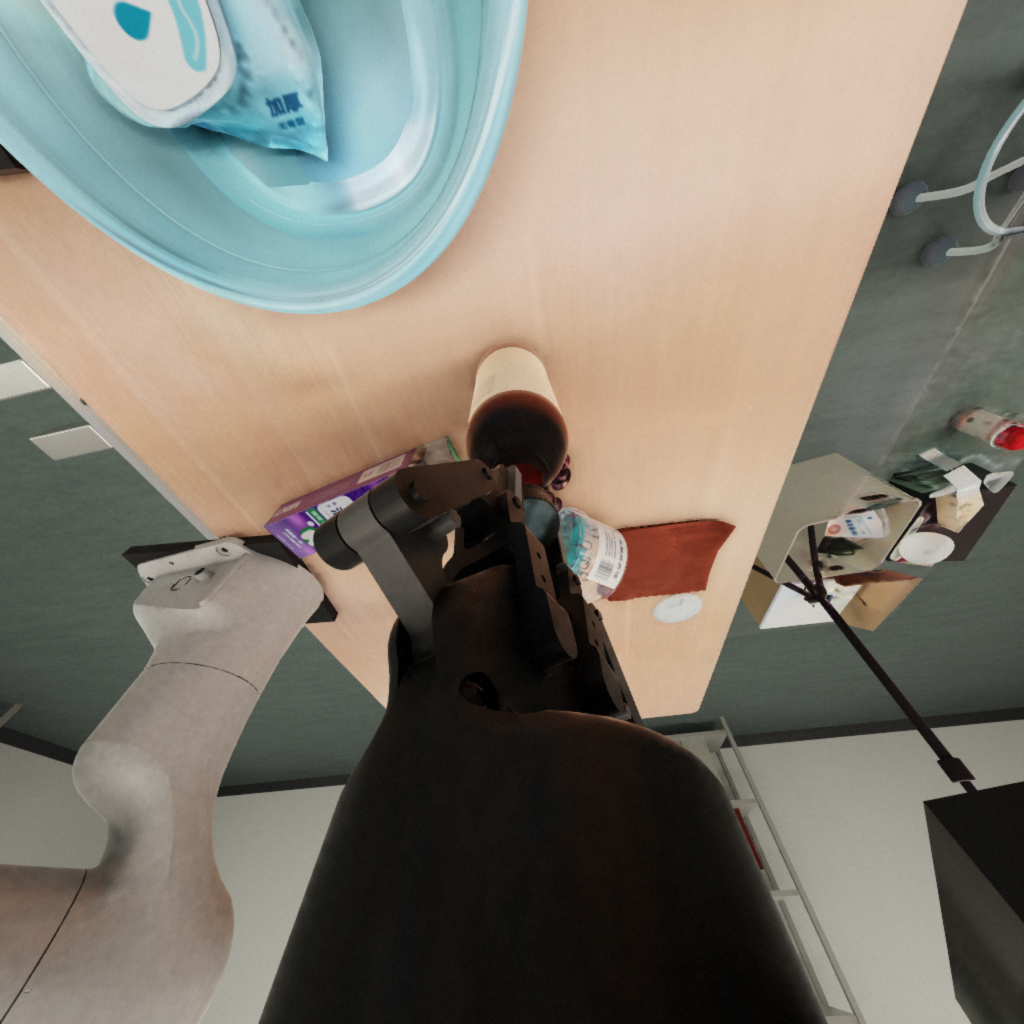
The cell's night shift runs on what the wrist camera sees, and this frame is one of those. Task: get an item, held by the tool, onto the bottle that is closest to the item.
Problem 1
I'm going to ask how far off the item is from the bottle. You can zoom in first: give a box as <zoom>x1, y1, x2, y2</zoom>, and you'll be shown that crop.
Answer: <zoom>440, 430, 570, 560</zoom>
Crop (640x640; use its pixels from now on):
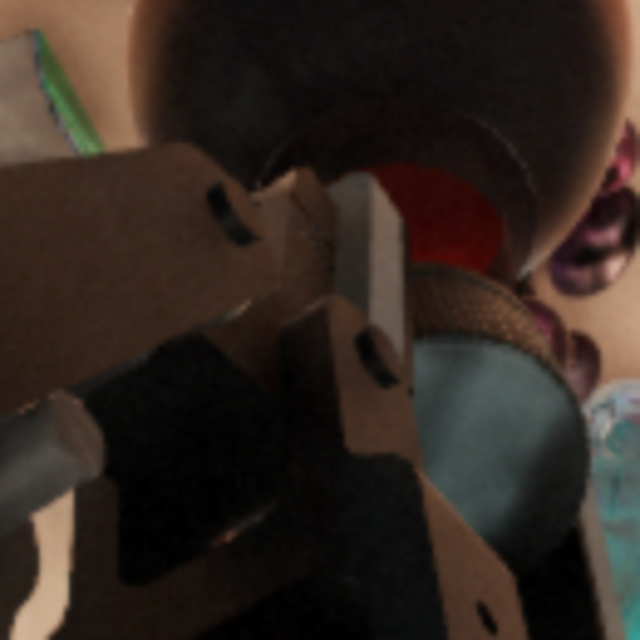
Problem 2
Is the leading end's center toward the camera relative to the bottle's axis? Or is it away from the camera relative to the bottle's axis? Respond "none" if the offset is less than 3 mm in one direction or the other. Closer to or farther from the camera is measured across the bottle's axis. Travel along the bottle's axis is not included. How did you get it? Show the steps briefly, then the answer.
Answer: Leading end at (408,401), bottle at (393,228)
Gap along the axis ≈ 24.7 mm
Pushed straight on, it lands at (397,266)
Its miss has a component of 38.0 px away from the camera
Scale that way ≈ 7.42 px/mm
Offset = 38.0 / 7.42 = 5.1 mm
Final answer: away
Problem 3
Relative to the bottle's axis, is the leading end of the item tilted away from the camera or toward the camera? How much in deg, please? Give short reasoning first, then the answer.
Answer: If it were straight, the item would be seen about 39° from end-on
It's seen about 27° from end-on
Its rear end leans 39 - 27 = 12° toward the camera, so its leading end points away from the camera
Final answer: away, 12°
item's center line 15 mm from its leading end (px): (434,468)
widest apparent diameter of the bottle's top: 284 px
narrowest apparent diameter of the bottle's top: 242 px
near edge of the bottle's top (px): (383,100)
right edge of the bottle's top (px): (537,216)
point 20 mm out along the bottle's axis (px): (402,334)
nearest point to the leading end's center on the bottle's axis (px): (405,362)
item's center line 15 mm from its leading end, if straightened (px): (416,499)
